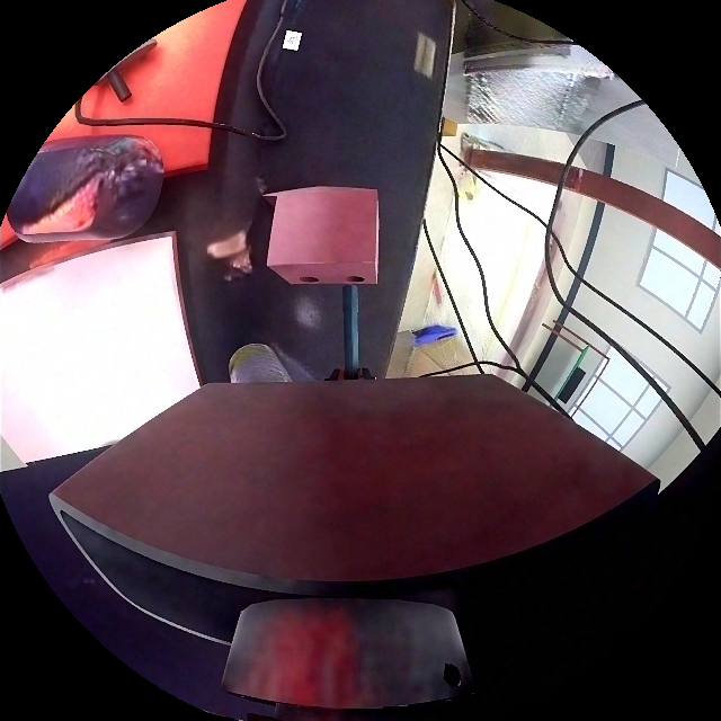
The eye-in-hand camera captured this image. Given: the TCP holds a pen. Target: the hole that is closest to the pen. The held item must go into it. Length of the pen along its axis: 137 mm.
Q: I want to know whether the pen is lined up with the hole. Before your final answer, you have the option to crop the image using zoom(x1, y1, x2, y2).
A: zoom(300, 230, 420, 350)
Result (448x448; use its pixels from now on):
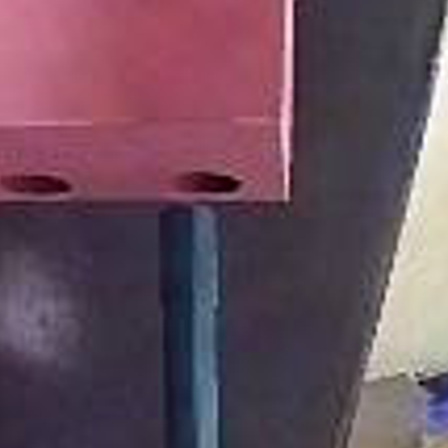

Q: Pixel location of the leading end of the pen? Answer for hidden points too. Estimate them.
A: x=186, y=209

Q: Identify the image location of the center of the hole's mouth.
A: x=202, y=183

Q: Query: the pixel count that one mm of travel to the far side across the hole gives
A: 1.4

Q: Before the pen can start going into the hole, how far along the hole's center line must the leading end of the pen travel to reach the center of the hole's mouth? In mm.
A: 5.4 mm

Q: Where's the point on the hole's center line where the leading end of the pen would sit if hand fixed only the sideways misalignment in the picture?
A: x=201, y=209

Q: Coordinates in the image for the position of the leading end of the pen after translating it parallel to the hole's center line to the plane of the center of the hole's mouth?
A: x=188, y=183

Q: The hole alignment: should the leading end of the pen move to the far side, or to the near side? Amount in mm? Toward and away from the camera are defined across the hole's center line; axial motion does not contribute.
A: Hard to tell from this view: somewhere between 2.0 mm to the near side and 11.0 mm to the far side. A closer look or another angle would help.

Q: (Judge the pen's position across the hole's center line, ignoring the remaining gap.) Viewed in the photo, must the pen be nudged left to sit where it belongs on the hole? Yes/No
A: No

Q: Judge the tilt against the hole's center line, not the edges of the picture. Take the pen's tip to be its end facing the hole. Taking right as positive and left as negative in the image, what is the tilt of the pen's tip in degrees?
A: -3°

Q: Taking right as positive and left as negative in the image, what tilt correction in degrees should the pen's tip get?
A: 3°

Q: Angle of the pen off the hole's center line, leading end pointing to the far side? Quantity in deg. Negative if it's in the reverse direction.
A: 5

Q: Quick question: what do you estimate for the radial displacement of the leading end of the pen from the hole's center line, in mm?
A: 3.0
